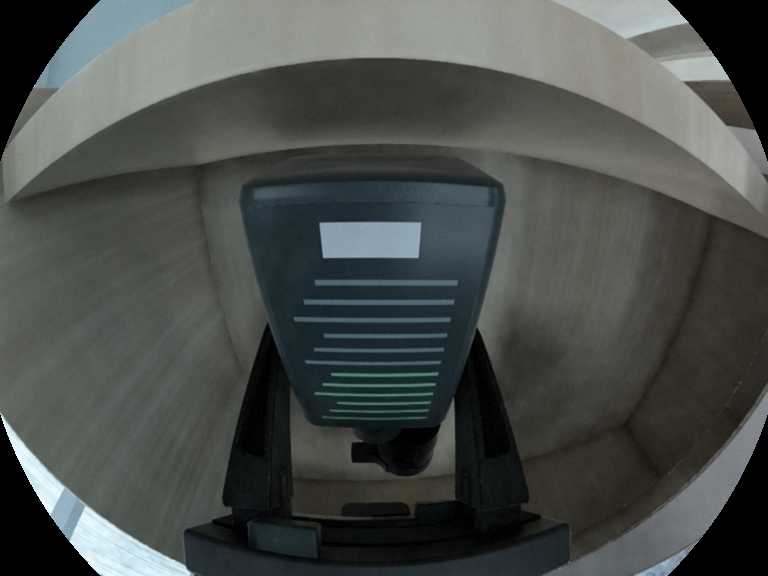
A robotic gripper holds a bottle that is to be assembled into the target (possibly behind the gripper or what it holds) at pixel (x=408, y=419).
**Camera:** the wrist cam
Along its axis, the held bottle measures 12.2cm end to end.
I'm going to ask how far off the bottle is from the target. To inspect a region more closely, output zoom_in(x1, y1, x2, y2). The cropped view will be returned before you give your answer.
zoom_in(230, 180, 600, 550)
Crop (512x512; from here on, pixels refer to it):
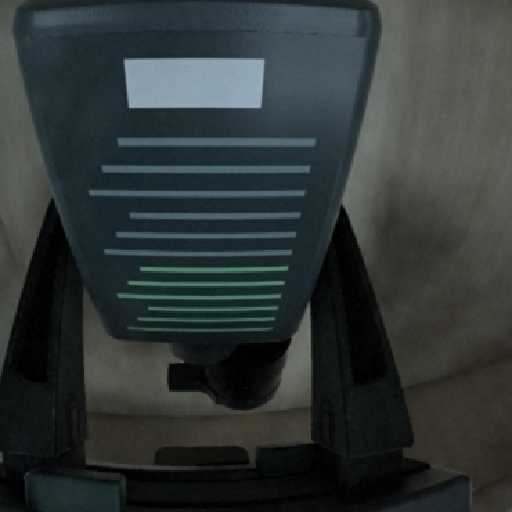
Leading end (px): (201,329)
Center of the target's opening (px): (246,331)
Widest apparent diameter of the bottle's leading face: 81 px
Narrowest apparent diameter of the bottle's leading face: 68 px
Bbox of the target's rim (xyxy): [206, 302, 286, 363]
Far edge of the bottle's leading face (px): (203,296)
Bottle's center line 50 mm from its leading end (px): (199,244)
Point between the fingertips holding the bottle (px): (199,199)
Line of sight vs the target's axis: 39°
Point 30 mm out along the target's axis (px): (250,277)
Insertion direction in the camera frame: [0.01, 0.91, 0.42]
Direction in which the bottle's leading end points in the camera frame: [-0.01, 0.82, 0.57]
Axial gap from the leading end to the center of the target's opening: 5.2 mm
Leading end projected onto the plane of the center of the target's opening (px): (202,337)
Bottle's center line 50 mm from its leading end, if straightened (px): (197,224)

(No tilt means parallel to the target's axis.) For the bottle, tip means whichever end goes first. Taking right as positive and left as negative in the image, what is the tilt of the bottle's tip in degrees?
-2°

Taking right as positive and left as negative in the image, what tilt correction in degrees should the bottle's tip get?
2°

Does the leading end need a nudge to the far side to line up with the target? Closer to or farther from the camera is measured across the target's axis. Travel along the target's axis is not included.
Yes

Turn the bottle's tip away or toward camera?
toward

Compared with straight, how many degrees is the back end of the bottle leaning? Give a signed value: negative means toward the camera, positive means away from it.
-10°
